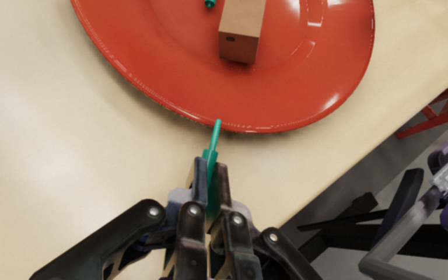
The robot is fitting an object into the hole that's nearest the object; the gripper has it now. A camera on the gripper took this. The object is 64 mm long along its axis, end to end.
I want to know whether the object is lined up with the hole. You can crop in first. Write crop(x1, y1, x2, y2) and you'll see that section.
crop(150, 0, 320, 170)
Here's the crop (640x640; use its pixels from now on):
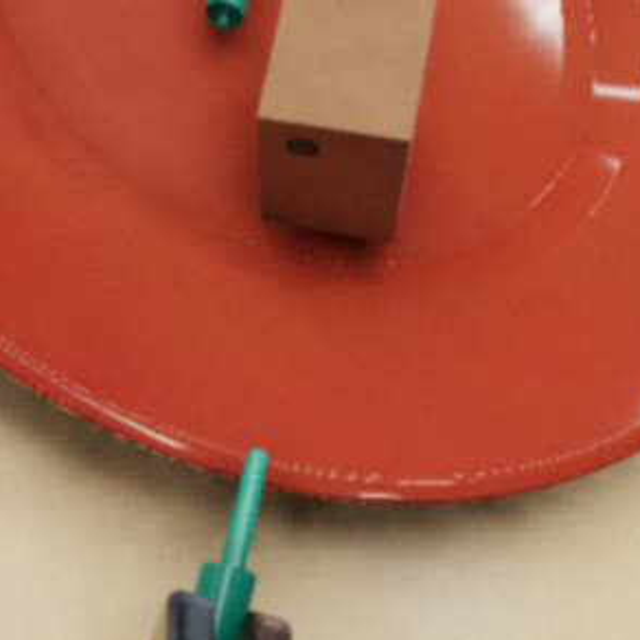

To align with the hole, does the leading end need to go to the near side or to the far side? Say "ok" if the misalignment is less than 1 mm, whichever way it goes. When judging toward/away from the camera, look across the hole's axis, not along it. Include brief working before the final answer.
Leading end at (259, 450), hole at (302, 146)
Gap along the axis ≈ 64.5 mm
Pushed straight in, it lands at (324, 132)
Its miss has a component of 18.9 px to the near side
Scale that way ≈ 3.23 px/mm
Offset = 18.9 / 3.23 = 5.9 mm
Answer: far side

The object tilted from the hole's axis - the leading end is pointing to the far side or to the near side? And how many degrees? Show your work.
If it were straight, the object would be seen about 69° from end-on
It's seen about 71° from end-on
Its back end leans 71 - 69 = 2° to the far side, so its leading end points to the near side
Answer: near side, 2°

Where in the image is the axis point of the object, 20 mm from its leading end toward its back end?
(233, 562)

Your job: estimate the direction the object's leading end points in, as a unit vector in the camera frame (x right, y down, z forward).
[0.21, -0.94, 0.26]

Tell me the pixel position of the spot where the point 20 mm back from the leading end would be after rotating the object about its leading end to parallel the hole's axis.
(236, 561)
